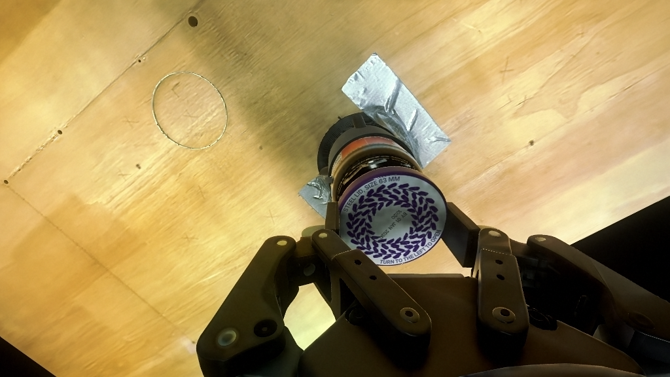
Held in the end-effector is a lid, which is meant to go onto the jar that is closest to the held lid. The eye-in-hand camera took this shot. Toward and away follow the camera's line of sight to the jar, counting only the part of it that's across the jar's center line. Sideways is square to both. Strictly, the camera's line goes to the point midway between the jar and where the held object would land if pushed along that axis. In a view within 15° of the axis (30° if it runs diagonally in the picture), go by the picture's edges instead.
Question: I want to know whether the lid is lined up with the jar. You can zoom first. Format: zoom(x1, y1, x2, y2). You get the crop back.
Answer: zoom(320, 120, 490, 290)
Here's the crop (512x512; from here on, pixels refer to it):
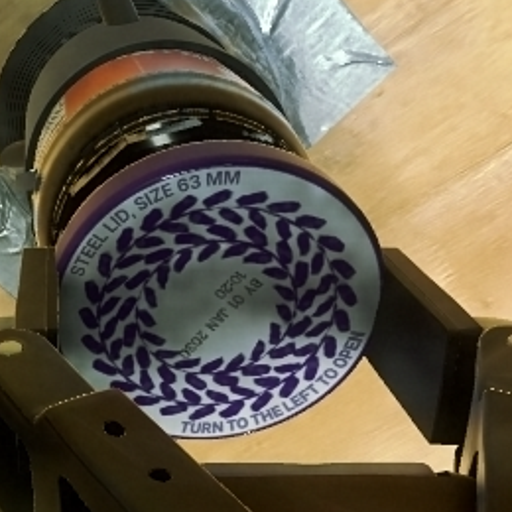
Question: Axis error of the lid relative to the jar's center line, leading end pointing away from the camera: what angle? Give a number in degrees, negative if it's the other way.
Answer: -8
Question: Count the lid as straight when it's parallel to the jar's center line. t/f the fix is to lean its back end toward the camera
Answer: true
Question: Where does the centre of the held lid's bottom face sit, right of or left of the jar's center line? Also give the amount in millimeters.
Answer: Right, 0.4 mm
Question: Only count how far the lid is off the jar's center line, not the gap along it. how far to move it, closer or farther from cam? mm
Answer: closer, 3.5 mm
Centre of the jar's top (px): (194, 262)
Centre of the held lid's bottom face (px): (207, 286)
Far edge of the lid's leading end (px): (257, 398)
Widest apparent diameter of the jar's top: 283 px
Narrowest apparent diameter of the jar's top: 254 px
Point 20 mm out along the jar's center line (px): (212, 304)
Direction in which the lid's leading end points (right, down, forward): [-0.01, -0.45, 0.89]
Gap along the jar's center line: 5.4 mm
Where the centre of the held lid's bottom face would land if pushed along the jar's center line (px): (202, 276)
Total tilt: 8°
